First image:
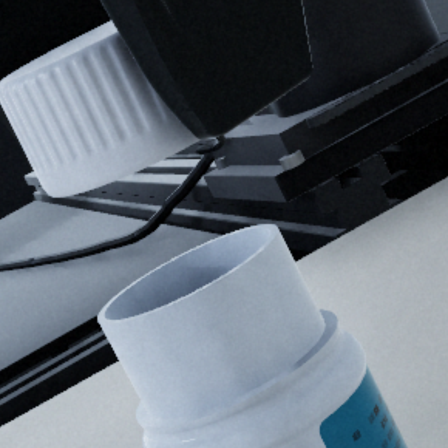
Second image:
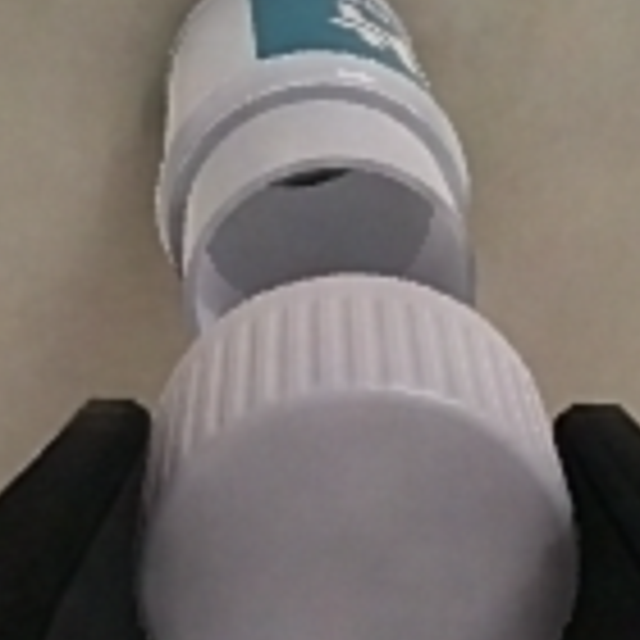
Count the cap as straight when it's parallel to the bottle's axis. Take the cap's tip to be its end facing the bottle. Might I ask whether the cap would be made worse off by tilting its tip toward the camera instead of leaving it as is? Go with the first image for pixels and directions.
No
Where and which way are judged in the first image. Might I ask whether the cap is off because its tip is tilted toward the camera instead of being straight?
No
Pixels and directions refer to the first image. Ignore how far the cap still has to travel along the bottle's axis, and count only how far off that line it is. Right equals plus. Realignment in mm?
-4.5 mm
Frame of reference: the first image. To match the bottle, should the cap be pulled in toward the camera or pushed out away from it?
Pulled in
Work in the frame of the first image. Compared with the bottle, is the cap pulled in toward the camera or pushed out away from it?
Pushed out
